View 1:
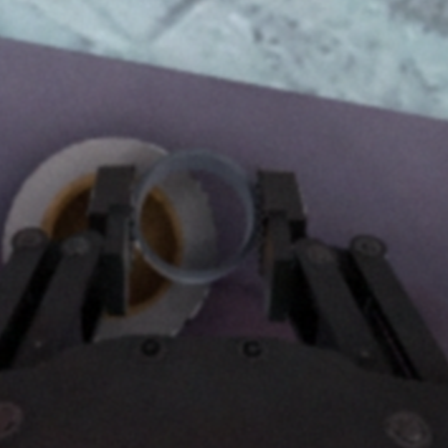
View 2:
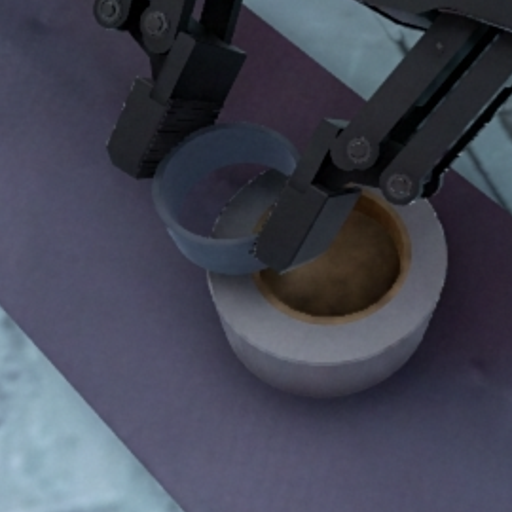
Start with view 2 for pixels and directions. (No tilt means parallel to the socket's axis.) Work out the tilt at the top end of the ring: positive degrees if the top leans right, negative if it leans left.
-3°
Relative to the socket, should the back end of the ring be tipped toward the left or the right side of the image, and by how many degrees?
Toward the right side, 3 degrees
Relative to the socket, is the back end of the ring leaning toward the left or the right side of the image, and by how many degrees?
Toward the left side, 3 degrees
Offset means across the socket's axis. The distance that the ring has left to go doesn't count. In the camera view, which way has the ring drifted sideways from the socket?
To the left
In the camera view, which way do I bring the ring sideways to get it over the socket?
To the right
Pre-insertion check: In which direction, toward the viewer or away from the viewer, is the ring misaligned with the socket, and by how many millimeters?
Away from the viewer, 10.1 mm
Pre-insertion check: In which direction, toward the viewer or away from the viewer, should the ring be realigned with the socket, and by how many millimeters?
Toward the viewer, 10.1 mm
